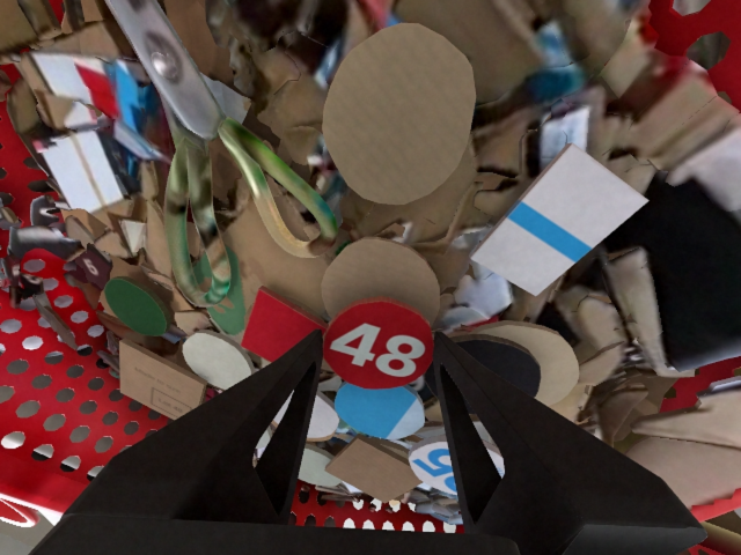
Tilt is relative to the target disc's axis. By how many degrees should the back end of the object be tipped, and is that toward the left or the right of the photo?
9°, toward the left.
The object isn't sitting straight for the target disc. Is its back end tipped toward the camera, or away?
Toward
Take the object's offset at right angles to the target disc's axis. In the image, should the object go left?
Yes
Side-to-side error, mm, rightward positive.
4.8 mm
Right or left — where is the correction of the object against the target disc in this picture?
Left
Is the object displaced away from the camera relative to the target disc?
Yes
